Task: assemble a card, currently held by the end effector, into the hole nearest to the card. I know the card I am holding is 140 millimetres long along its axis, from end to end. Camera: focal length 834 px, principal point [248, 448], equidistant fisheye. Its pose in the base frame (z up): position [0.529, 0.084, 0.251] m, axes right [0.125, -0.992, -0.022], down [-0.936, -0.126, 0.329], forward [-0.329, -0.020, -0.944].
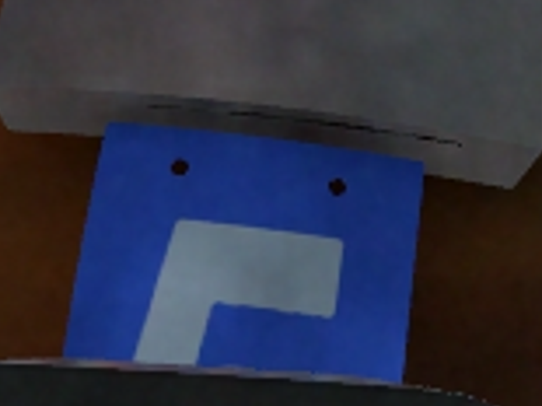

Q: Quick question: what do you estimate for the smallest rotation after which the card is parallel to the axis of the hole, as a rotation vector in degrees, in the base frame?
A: [0, -1, -1]
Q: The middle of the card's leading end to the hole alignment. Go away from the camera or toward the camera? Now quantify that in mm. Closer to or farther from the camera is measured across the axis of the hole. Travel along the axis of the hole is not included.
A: 2.5 mm toward
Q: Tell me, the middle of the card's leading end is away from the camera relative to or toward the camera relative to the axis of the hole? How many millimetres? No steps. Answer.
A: 2.5 mm away
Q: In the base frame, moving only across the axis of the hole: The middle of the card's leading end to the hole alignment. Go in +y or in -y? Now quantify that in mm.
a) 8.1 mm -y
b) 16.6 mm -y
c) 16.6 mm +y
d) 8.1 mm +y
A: a
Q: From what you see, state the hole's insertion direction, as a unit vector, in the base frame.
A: [0.91, 0.00, -0.40]
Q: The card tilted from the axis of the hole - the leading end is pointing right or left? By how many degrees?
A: 0.6° left
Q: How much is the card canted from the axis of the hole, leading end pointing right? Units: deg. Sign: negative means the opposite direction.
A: -0.6
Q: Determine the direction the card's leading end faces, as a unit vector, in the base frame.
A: [0.91, 0.01, -0.42]
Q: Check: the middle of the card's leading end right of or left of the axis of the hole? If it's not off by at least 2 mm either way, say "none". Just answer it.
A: Left
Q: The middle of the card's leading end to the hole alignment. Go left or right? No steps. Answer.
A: Right
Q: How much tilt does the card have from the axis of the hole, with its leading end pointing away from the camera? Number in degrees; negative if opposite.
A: 0.8
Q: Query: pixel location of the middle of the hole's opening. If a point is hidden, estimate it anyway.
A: [300, 119]
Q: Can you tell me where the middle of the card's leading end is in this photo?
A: [264, 134]
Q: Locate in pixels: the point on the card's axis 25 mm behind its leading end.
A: [252, 228]
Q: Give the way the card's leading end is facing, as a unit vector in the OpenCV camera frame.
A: [0.11, -0.99, 0.09]
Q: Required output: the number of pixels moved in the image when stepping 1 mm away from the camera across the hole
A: 1.9
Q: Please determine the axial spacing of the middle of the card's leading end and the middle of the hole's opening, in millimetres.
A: 4.0
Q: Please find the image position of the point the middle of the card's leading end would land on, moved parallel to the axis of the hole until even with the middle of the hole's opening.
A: [266, 120]
